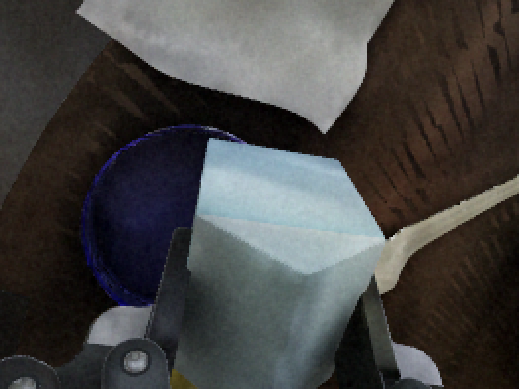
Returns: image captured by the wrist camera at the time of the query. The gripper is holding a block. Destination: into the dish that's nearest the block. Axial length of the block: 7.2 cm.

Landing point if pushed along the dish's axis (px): (253,190)
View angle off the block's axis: 30 deg
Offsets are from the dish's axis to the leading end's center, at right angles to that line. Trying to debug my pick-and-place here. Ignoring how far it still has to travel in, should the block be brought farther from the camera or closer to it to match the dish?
Farther
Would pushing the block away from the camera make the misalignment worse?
No
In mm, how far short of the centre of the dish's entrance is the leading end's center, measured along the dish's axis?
Can't tell exactly from this far: probably 22 to 43 mm. A closer look would help.
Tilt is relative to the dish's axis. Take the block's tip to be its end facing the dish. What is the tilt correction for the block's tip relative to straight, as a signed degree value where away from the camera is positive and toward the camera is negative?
+13°
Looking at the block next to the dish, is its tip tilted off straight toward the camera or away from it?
Its tip is tilted off toward the camera.
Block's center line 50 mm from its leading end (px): (274,299)
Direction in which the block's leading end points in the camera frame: [-0.10, -0.43, 0.90]
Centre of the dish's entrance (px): (187,230)
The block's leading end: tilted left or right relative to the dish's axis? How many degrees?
Right, 2 deg
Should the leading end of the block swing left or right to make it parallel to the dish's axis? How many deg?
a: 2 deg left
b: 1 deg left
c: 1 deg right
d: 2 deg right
a
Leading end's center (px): (260,209)
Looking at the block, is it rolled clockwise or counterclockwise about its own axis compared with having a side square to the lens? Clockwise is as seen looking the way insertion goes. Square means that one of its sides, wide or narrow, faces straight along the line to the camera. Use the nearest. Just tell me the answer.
Clockwise
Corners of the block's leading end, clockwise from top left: (208,136), (339,159), (304,270), (187,256)
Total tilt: 13 deg
